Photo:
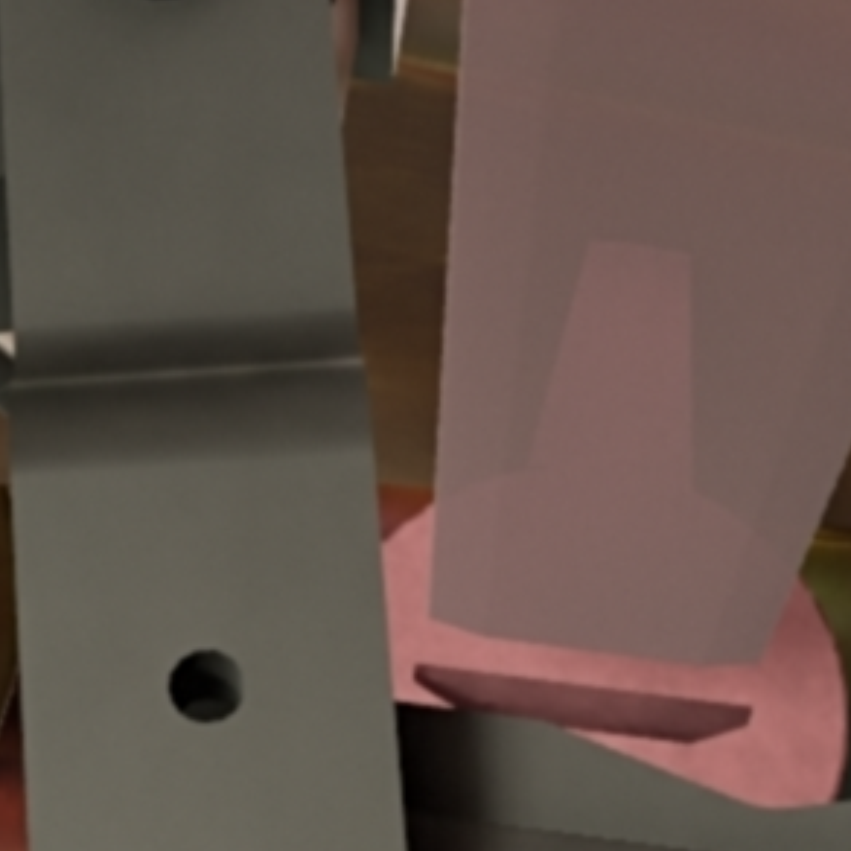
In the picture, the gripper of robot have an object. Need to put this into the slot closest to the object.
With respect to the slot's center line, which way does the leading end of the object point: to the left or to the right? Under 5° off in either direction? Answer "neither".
neither
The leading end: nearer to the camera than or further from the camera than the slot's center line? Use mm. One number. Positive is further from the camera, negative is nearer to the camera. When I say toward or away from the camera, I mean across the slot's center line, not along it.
-3
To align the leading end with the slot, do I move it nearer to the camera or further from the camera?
further
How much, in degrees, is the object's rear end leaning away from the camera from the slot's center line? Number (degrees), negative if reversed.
-5
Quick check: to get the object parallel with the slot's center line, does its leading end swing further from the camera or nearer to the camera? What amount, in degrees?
nearer, 5°
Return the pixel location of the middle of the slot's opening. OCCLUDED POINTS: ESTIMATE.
[581, 707]
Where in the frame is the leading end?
[593, 642]
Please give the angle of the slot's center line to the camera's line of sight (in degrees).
20°
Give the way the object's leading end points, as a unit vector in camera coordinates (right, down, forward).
[-0.01, 0.24, 0.97]
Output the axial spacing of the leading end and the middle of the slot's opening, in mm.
30 mm
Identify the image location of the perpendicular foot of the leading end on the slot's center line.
[596, 611]
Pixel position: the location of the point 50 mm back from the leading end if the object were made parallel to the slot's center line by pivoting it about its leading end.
[624, 446]
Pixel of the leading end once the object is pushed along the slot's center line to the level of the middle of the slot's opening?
[578, 736]
